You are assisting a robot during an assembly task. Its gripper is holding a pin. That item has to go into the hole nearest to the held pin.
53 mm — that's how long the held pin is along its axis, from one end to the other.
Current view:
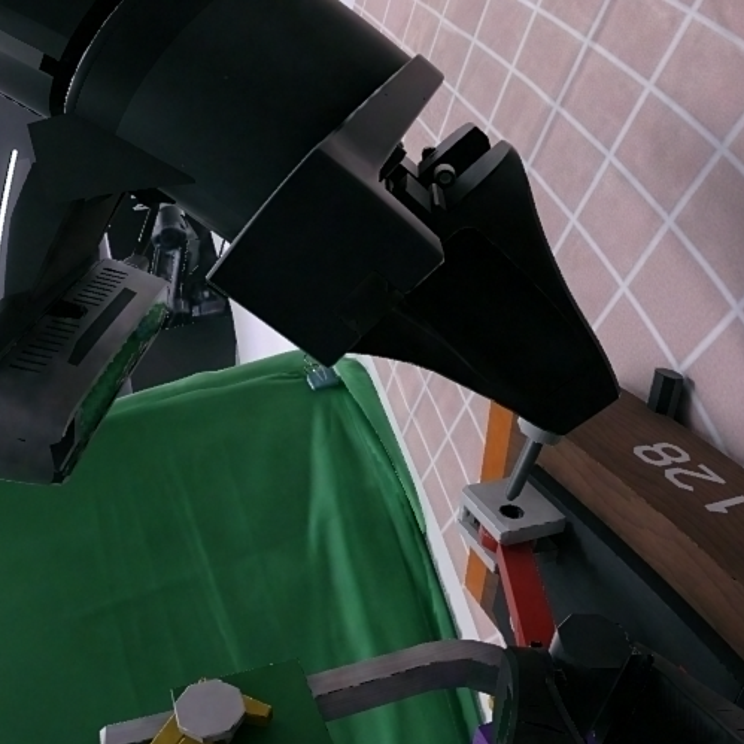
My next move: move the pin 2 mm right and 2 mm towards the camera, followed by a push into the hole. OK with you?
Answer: No. That move goes the wrong way. Tilt the pin's tail end 12.0° left and 4.7° away from the camera, pivoting on its leading end. Shift the pin 2 mm right and 2 mm away from the camera. Then push it straight in.
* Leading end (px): (509, 498)
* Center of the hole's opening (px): (511, 511)
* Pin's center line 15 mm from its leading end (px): (526, 461)
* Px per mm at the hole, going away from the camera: 1.7
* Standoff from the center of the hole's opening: 6 mm
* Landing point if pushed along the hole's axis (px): (506, 513)
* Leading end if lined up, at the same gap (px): (514, 496)
